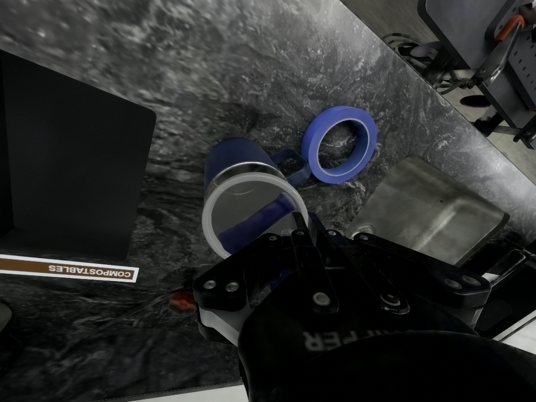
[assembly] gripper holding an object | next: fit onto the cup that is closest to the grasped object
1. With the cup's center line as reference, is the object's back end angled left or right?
left
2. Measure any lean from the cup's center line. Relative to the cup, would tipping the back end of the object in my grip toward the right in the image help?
Yes
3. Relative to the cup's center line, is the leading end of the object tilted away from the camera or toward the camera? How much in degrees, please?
away, 12°
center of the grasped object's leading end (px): (255, 221)
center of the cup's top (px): (249, 204)
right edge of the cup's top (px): (291, 190)
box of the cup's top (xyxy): [203, 161, 291, 238]
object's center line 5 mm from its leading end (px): (255, 224)
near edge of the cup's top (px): (236, 164)
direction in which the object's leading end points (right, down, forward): [-0.01, -0.39, 0.92]
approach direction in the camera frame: [-0.25, -0.50, 0.83]
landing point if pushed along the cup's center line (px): (250, 205)
